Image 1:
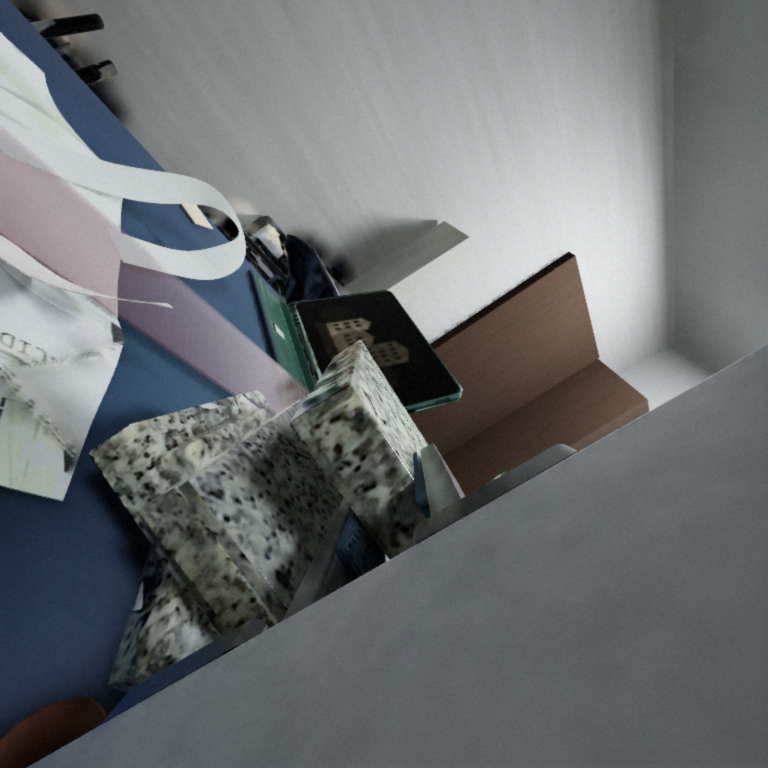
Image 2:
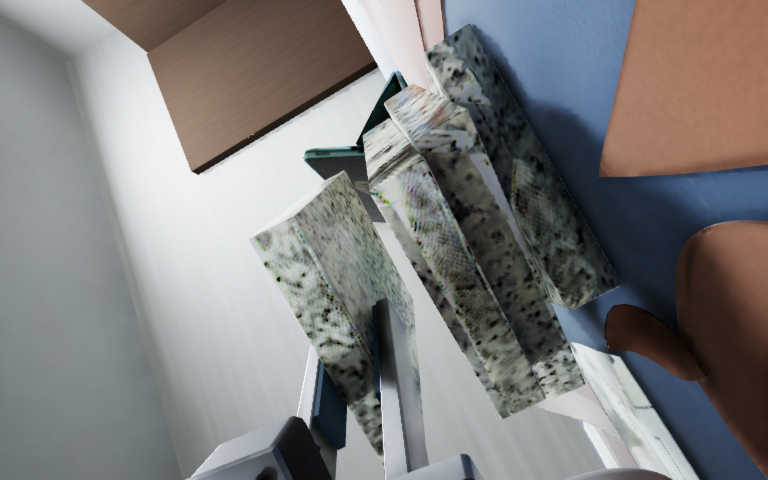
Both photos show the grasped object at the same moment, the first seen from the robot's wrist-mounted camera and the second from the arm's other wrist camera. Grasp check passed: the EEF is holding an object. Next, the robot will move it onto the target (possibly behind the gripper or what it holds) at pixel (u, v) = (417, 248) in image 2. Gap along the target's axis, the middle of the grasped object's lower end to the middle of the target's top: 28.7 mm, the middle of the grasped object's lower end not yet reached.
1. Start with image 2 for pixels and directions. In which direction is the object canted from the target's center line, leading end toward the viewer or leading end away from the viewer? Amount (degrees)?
2° toward

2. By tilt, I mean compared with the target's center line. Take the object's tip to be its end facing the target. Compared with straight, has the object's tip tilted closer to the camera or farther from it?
Closer to the camera.

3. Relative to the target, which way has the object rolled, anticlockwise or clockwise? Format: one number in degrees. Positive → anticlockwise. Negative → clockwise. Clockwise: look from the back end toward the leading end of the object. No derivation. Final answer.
6

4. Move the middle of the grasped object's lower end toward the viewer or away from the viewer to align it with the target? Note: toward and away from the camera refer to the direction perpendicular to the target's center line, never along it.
Toward

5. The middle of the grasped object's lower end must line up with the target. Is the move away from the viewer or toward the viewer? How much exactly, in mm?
9.5 mm toward

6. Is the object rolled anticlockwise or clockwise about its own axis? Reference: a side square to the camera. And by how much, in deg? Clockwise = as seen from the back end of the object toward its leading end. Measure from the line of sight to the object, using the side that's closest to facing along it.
19° clockwise
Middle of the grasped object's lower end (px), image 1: x=384, y=473
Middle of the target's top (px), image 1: x=340, y=521
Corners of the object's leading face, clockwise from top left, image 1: x=330, y=353, x=423, y=493, x=484, y=696, x=287, y=423
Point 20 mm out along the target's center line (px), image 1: x=375, y=499
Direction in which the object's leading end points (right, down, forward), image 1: [-0.85, 0.53, 0.07]
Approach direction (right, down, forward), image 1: [-0.83, 0.55, 0.13]
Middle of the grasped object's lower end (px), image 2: x=375, y=276
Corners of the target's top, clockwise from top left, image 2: x=361, y=135, x=440, y=276, x=502, y=421, x=365, y=186
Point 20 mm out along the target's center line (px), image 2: x=384, y=266
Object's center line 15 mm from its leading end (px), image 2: x=352, y=287
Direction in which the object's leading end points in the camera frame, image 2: [0.89, -0.42, -0.17]
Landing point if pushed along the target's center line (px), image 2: x=421, y=252
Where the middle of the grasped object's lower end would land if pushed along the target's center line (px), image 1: x=336, y=503

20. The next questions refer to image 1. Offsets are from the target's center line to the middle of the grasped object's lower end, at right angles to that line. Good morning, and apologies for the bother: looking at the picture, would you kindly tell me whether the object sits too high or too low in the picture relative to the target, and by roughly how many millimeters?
Too high, by 8.3 mm

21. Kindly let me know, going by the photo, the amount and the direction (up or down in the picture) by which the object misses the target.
Up, 8.3 mm
